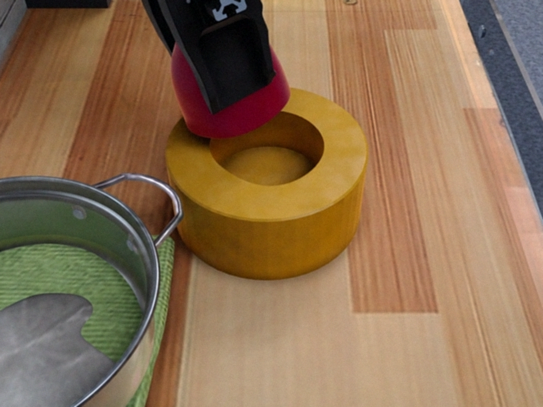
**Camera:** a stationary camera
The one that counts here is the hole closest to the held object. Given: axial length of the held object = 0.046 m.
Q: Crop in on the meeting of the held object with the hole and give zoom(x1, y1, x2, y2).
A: zoom(90, 40, 410, 360)
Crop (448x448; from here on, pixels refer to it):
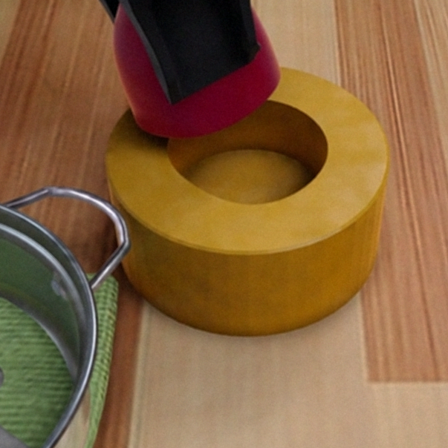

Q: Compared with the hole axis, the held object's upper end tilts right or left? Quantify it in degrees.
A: 18° left

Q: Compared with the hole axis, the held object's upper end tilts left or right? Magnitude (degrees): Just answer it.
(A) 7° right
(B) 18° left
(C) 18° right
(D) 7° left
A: B

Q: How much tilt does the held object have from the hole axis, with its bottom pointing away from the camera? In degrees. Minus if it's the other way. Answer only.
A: -11

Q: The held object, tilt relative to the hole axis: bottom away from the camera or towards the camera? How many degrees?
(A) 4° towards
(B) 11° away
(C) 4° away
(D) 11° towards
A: D

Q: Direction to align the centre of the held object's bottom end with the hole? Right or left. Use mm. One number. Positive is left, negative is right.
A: -10

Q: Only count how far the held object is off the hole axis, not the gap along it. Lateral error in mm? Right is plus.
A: -10 mm

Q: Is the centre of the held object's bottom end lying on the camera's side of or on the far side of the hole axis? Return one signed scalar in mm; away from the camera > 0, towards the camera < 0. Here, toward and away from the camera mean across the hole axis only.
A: +13

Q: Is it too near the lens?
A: No
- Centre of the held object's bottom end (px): (207, 96)
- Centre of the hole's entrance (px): (247, 147)
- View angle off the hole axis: 48°
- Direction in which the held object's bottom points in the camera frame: [0.31, 0.76, 0.57]
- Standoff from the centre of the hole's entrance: 8 mm
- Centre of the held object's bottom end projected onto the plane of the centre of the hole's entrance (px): (208, 118)
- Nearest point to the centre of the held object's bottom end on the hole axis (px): (247, 126)
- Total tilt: 21°
